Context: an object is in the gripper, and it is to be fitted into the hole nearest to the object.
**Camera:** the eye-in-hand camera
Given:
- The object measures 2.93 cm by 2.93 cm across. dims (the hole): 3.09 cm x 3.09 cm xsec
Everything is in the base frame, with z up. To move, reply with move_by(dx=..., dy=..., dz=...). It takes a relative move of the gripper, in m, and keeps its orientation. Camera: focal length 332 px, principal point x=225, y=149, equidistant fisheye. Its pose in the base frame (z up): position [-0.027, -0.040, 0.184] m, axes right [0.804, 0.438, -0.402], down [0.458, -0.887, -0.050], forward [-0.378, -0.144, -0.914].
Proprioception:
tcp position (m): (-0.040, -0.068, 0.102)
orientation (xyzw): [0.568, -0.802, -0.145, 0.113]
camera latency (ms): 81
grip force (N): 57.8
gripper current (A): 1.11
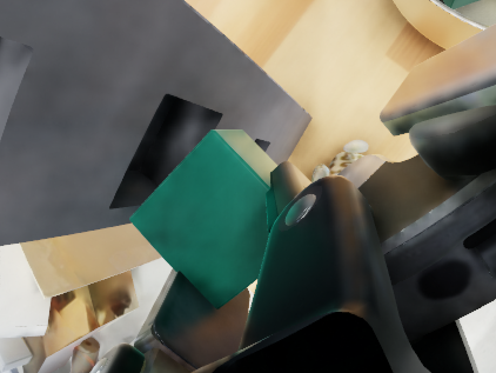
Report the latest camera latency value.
81 ms

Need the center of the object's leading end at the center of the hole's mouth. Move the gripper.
move_by(dx=-0.007, dy=0.000, dz=0.000)

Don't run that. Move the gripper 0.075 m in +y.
move_by(dx=0.000, dy=0.075, dz=0.000)
